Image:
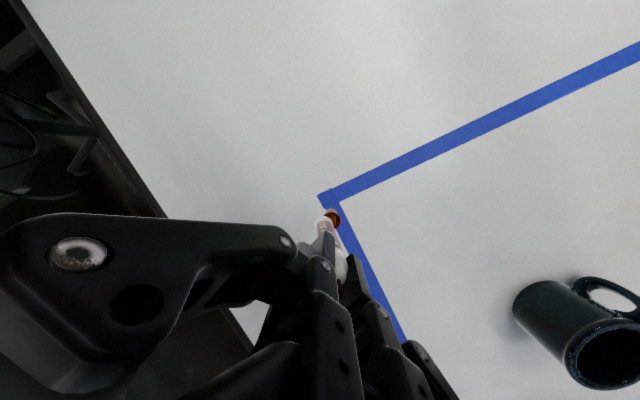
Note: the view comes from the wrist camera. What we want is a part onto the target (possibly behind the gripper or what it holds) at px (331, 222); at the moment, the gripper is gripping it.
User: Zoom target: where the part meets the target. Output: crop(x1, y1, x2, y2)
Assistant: crop(290, 180, 390, 280)
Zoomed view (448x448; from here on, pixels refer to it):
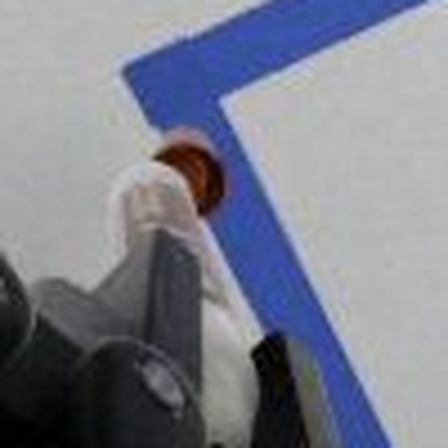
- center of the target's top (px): (185, 191)
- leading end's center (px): (149, 202)
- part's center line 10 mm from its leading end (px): (151, 214)
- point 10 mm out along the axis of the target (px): (185, 207)
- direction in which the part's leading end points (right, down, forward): [-0.04, -0.14, 0.99]
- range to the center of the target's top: 20.9 cm
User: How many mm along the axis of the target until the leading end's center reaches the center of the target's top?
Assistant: Hard to tell at this size: roughly 0 to 13 mm. A closer look would settle it.
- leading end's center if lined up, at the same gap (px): (185, 201)
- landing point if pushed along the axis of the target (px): (150, 192)
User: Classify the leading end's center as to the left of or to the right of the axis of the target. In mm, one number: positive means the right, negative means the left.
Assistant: -7.7
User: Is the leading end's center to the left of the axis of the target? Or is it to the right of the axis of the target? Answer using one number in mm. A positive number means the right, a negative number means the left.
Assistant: -7.7
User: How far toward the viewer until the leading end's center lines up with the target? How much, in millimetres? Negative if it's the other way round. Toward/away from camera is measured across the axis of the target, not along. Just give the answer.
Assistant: 0.6
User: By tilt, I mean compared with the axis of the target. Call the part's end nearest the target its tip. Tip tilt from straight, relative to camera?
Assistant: 5° away from the camera.
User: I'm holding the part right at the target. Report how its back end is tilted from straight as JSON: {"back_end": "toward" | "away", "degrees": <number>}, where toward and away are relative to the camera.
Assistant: {"back_end": "toward", "degrees": 5}
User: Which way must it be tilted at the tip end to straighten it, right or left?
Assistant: right
